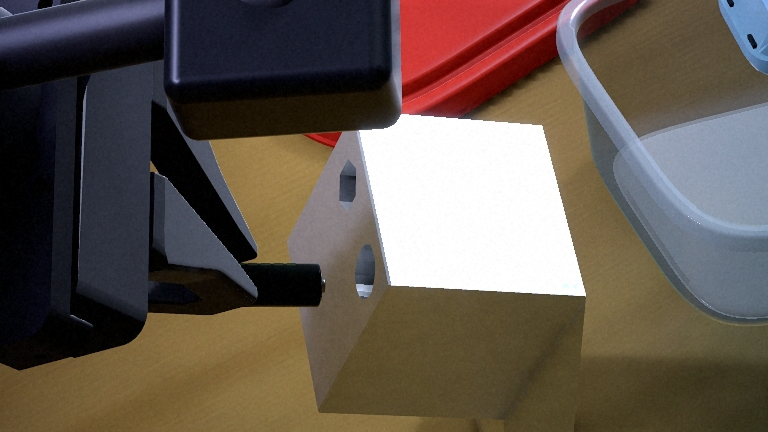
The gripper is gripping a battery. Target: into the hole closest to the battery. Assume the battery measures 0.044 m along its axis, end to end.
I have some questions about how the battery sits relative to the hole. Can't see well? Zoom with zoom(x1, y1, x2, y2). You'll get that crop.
zoom(220, 210, 400, 390)
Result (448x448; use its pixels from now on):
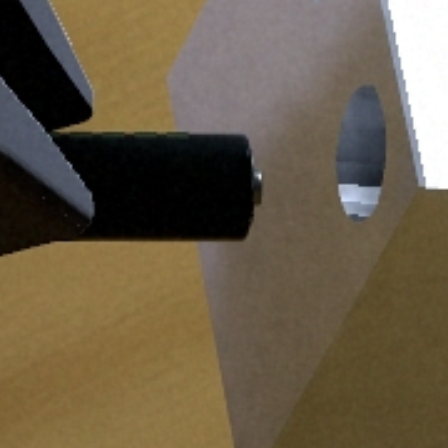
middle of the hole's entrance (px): (361, 152)
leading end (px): (260, 187)
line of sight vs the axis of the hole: 69°
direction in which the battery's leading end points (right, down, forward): [0.99, 0.01, 0.14]
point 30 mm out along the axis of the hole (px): (59, 135)
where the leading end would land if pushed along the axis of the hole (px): (359, 193)
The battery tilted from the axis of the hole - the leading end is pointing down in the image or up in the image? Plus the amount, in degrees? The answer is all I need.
3° up
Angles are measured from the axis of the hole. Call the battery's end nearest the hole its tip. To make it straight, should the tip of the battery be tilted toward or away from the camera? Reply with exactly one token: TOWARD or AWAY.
AWAY
